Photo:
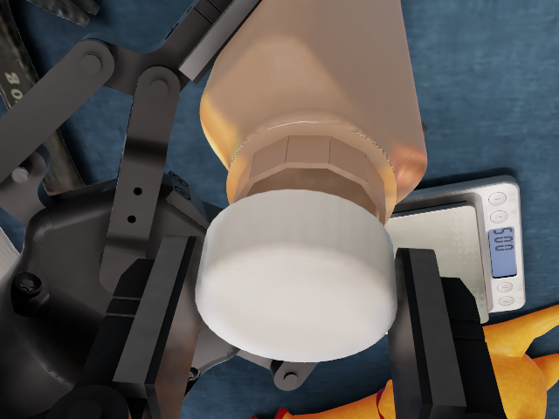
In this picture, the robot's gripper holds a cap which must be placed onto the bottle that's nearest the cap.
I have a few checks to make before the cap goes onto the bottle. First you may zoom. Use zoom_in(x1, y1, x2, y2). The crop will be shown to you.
zoom_in(130, 70, 420, 360)
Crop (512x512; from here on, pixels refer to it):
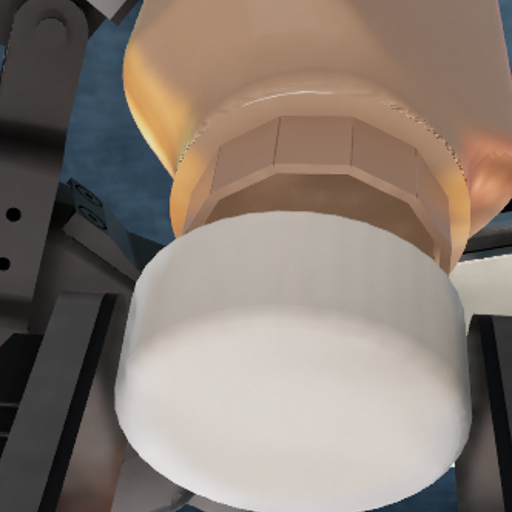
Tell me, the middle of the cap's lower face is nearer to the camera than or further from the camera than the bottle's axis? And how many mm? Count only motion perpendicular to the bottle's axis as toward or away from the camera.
Further, 0.2 mm
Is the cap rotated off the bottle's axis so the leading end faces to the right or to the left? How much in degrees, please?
Left, 0.5°
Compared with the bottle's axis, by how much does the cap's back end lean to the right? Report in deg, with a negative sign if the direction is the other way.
+0.5
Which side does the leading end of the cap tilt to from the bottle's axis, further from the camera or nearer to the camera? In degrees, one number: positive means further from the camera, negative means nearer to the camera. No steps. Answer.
-7.0
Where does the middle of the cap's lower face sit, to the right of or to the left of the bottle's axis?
Left
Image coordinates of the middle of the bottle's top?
(315, 272)
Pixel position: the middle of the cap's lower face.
(298, 325)
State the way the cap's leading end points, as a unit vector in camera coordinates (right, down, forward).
[0.08, -0.74, 0.67]
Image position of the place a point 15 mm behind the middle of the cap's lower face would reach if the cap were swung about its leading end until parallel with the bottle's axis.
(289, 420)
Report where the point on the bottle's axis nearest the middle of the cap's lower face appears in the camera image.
(311, 325)
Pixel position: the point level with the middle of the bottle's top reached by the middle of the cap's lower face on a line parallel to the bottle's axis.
(302, 272)
